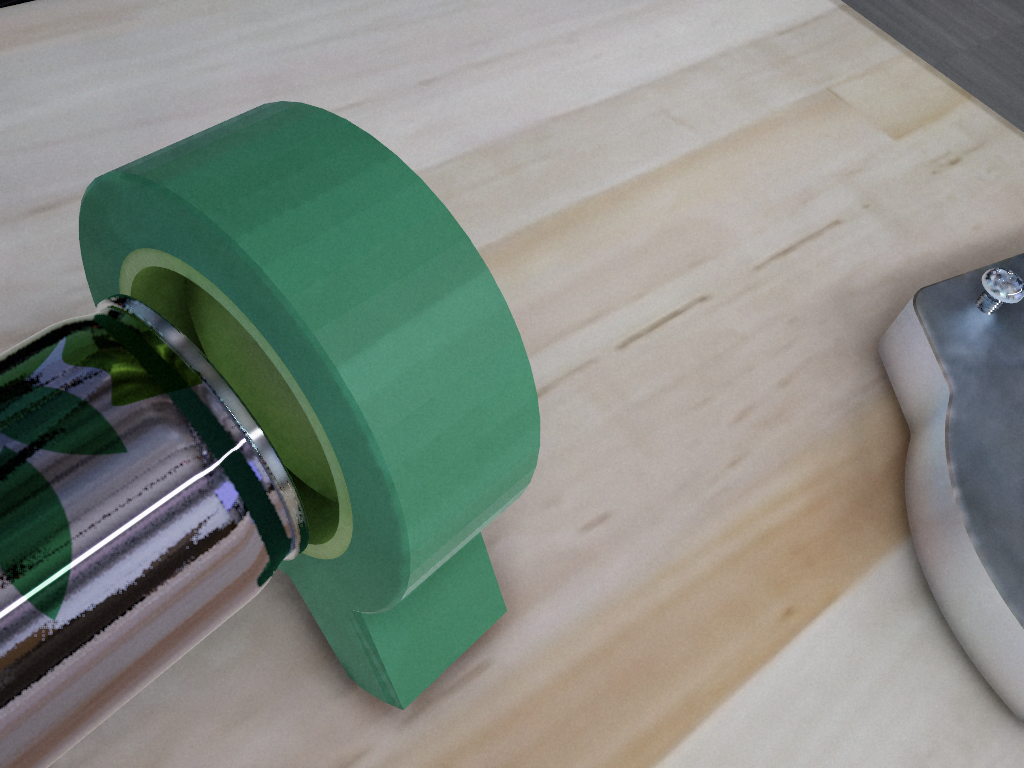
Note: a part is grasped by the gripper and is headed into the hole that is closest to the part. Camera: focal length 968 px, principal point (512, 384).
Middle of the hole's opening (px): (230, 412)
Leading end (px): (207, 427)
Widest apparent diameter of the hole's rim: 330 px
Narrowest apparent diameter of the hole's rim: 111 px
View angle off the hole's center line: 71°
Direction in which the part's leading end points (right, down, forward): [0.67, -0.55, 0.50]
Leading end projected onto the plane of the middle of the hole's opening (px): (231, 412)
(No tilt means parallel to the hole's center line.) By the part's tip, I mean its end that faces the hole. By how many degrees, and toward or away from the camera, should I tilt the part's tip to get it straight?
3 degrees, away from the camera.
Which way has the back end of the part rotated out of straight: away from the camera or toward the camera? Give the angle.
Away from the camera, 3°
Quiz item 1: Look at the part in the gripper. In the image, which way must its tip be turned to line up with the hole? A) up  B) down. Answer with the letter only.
B
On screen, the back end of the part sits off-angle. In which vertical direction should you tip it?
Up
